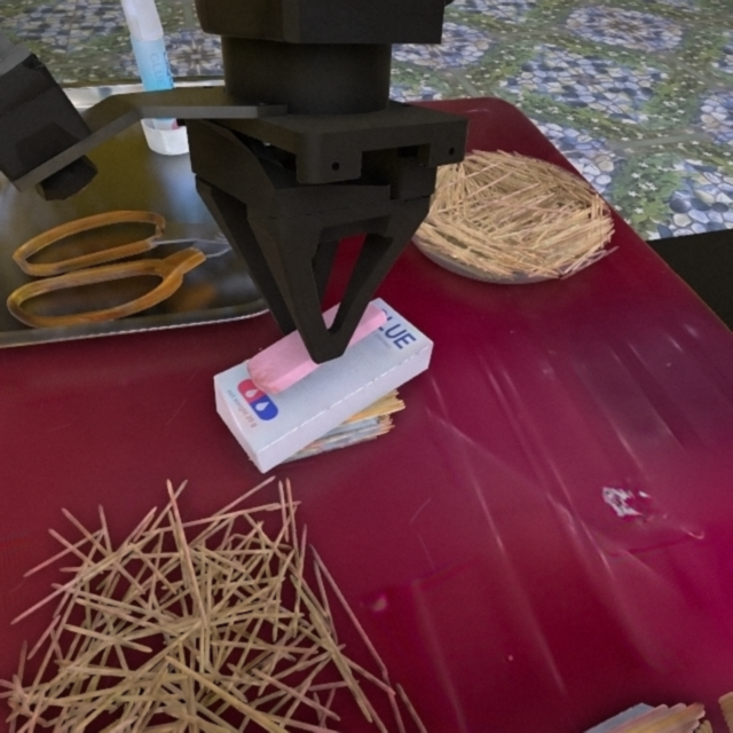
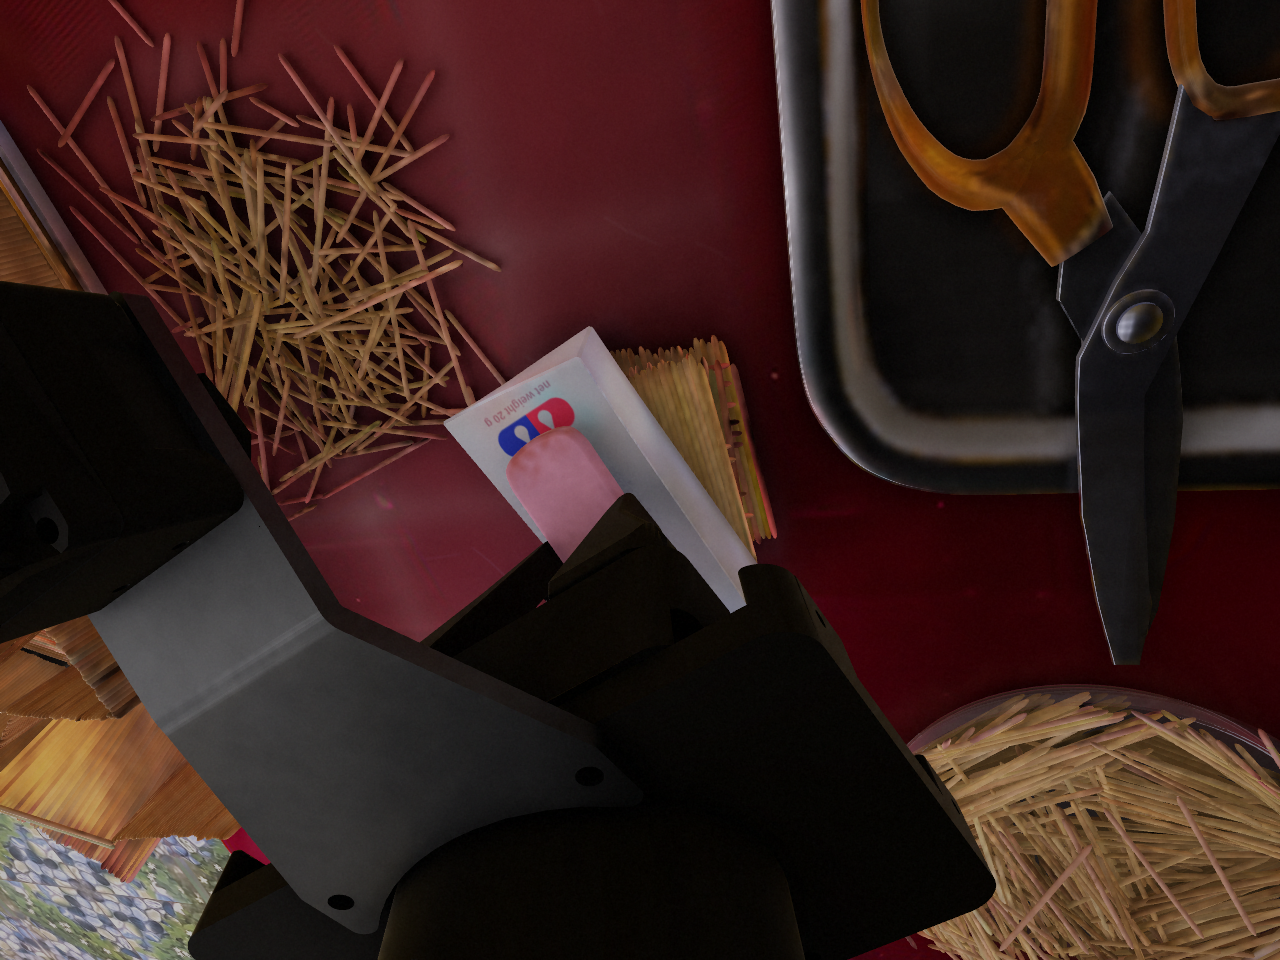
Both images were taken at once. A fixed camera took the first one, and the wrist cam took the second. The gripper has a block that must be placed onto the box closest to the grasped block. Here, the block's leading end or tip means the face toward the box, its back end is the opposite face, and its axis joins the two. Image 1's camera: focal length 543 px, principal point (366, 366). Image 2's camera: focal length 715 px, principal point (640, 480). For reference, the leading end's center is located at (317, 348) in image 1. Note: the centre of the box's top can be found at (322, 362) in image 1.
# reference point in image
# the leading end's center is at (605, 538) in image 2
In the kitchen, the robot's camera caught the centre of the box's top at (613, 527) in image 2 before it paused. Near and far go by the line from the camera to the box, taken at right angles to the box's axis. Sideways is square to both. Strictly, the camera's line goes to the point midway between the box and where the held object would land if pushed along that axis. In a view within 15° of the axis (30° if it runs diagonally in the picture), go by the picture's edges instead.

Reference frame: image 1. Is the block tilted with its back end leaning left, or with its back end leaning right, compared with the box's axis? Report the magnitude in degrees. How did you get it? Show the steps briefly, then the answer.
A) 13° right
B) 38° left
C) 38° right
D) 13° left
Leading end at (317, 348)
10 mm back along its center line: (311, 331)
If it were straight, that would be at (316, 333)
The difference has a component of 4.9 px left
At about 2.24 px/mm, that's 4.9 / 2.24 = 2.2 mm
Its back end leans asin(2.2 / 10) = 13° that way, so its leading end points right
=> D
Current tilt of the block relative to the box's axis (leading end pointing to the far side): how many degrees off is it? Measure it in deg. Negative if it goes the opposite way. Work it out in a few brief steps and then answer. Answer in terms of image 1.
Leading end at (317, 348)
10 mm back along its center line: (311, 331)
If it were straight, that would be at (316, 333)
The difference has a component of 2.1 px to the far side
At about 1.62 px/mm, that's 2.1 / 1.62 = 1.3 mm
Its back end leans asin(1.3 / 10) = 7° that way, so its leading end points to the near side
=> -7
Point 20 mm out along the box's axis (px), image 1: (321, 333)
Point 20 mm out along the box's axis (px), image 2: (591, 566)
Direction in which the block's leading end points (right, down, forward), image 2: [0.13, -0.25, 0.96]
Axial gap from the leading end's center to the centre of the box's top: 9.6 mm
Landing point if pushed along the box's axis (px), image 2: (614, 520)
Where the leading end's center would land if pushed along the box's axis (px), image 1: (318, 361)
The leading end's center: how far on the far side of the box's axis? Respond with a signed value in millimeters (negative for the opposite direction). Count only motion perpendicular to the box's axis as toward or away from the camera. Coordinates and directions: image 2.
-2.2
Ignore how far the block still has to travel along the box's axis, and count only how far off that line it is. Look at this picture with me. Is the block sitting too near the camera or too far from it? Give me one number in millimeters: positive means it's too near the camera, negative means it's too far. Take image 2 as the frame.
+2.2 mm
